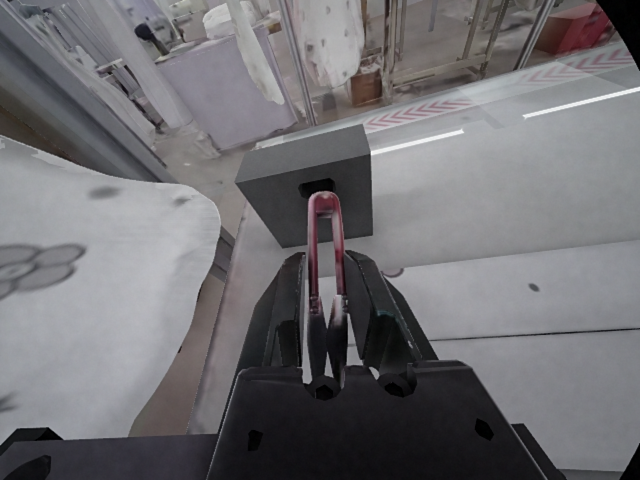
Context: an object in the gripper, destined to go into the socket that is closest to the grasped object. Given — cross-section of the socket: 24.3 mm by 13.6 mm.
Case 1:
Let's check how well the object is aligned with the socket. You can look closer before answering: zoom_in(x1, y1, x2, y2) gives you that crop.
zoom_in(220, 120, 410, 310)
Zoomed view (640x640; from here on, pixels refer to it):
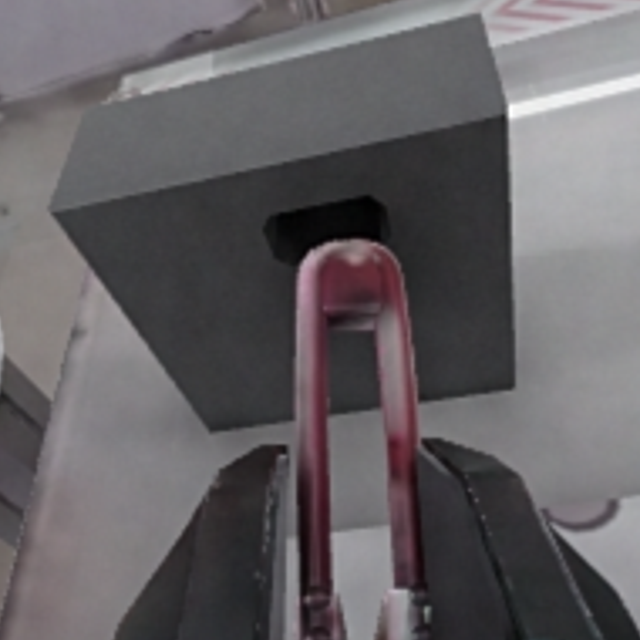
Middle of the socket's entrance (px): (327, 232)
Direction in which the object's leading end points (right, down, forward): [-0.02, -0.91, 0.41]
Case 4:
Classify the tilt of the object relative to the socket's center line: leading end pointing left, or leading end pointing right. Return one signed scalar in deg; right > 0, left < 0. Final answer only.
-1
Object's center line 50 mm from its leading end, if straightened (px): (357, 486)
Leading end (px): (349, 247)
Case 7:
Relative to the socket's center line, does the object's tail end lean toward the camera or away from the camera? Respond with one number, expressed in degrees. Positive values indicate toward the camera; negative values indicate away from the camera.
-11
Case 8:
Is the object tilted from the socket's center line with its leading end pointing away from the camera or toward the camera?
Toward
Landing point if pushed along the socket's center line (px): (348, 220)
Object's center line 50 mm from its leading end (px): (359, 510)
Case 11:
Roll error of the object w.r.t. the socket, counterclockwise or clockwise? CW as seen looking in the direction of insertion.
Clockwise
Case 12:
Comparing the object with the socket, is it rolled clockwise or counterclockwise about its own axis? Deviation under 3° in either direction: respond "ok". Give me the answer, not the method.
Clockwise
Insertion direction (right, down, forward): [-0.01, -0.82, 0.58]
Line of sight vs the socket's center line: 40°
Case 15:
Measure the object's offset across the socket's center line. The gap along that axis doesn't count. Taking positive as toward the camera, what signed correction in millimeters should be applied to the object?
-2.8 mm
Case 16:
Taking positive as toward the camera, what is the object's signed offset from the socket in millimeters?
+2.8 mm
